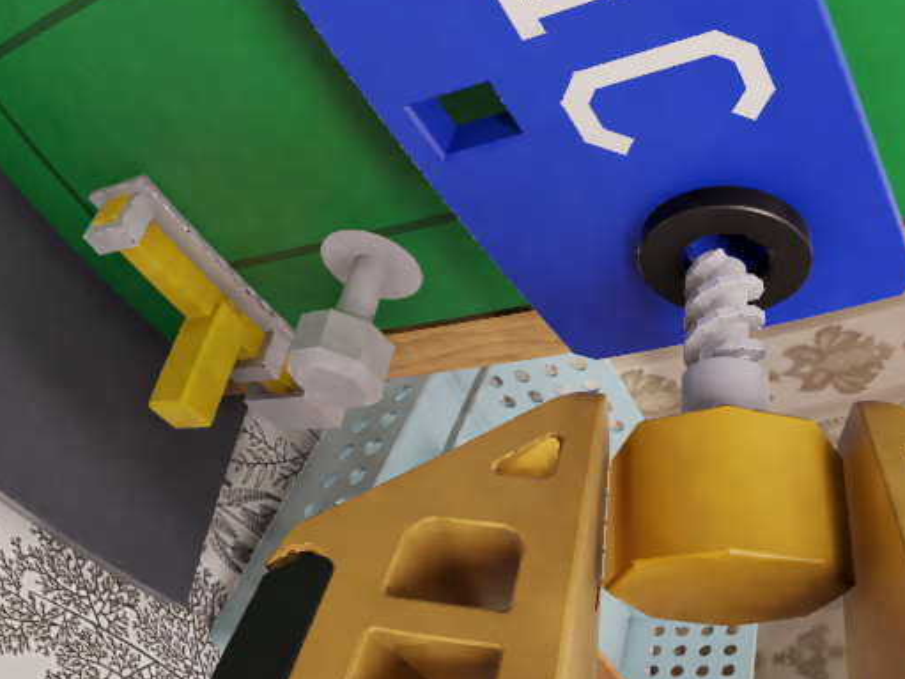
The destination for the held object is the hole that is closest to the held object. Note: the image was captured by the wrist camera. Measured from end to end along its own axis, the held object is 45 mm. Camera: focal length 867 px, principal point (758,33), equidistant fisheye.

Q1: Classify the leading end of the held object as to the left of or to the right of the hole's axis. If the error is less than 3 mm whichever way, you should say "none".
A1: none
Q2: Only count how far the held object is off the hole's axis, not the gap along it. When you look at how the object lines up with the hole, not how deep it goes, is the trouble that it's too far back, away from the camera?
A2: No
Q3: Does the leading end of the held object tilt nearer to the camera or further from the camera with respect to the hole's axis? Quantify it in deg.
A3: 0°
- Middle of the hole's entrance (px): (725,265)
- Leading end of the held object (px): (723,268)
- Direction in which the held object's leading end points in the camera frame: [-0.04, -0.58, 0.82]
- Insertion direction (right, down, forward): [-0.03, -0.58, 0.81]
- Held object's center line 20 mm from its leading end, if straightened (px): (723,397)
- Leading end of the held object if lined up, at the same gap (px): (725,281)
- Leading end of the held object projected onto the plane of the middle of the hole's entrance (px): (723,253)
